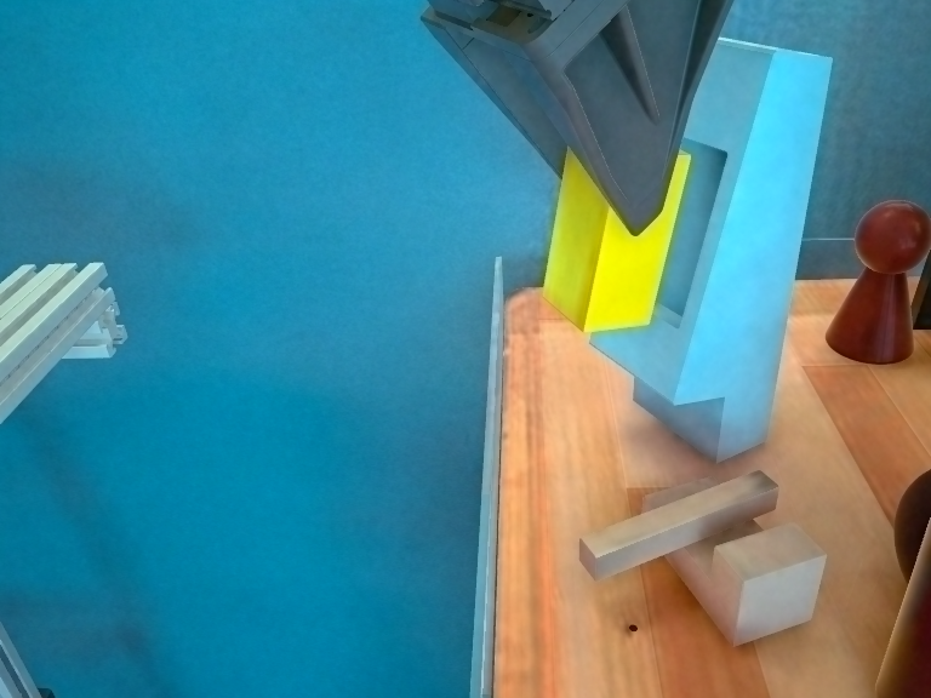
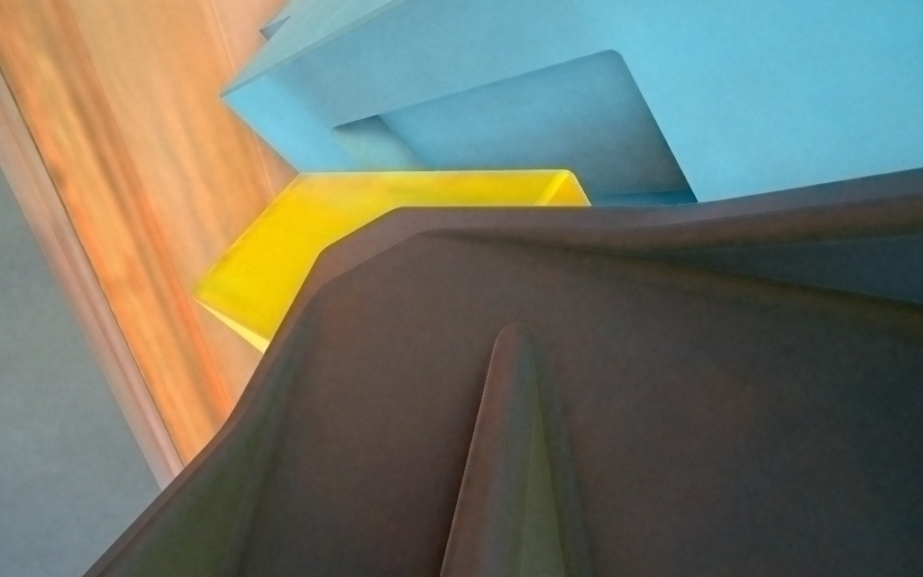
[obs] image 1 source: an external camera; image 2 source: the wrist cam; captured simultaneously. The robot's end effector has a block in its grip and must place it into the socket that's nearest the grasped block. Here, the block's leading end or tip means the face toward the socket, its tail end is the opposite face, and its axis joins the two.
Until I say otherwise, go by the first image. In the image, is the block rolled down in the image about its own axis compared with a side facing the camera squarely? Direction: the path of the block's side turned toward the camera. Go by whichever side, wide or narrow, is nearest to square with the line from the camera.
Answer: yes
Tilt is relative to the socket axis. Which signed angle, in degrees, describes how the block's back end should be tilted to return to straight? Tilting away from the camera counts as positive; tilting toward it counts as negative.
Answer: -4°
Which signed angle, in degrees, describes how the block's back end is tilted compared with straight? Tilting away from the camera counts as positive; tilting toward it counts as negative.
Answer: +4°
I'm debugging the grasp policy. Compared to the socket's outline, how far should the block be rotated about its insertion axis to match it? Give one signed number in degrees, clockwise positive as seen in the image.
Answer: -2°
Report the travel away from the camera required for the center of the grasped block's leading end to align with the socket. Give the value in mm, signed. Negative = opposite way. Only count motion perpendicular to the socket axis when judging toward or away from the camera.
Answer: 0.4
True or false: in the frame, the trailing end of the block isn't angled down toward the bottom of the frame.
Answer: False
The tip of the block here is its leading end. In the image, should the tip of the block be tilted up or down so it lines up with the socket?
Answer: down
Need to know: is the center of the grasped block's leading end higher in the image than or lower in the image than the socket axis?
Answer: higher
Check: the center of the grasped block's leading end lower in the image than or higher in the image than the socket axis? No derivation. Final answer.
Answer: higher
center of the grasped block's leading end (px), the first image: (645,229)
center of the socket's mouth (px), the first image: (671,230)
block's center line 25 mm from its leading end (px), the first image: (583,232)
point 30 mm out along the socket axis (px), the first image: (603,232)
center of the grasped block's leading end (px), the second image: (454,240)
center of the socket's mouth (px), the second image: (490,178)
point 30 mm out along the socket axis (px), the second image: (386,338)
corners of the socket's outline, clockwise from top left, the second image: (324,129), (617,46), (721,246), (430,239)
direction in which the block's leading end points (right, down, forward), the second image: [0.56, -0.76, 0.33]
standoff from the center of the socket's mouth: 12.4 mm
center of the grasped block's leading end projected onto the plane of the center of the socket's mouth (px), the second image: (494,178)
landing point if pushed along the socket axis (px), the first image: (671,228)
